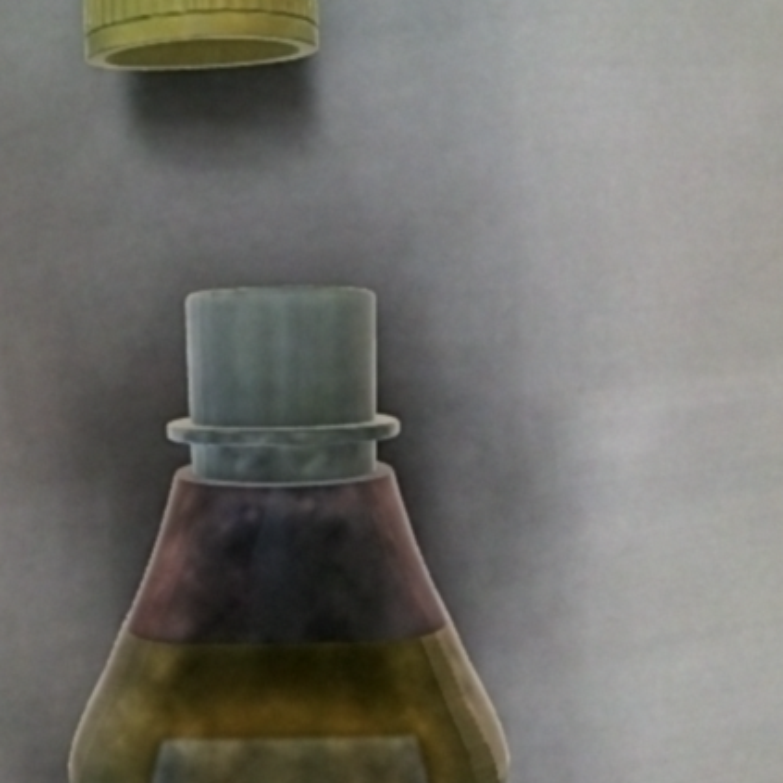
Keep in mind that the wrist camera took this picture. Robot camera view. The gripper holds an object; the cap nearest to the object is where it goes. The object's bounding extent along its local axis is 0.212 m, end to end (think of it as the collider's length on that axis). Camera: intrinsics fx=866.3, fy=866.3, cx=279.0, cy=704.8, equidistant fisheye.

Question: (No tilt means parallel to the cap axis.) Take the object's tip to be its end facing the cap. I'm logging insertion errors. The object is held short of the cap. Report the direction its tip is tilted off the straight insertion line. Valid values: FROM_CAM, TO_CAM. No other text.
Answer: FROM_CAM

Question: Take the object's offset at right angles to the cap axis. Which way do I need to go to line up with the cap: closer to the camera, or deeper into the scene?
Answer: Deeper into the scene.

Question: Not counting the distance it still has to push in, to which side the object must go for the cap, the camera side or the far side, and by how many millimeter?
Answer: To the far side, 3 mm.

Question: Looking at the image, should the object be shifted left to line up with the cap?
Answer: Yes

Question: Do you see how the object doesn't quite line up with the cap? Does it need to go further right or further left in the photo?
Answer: It needs to go further left.
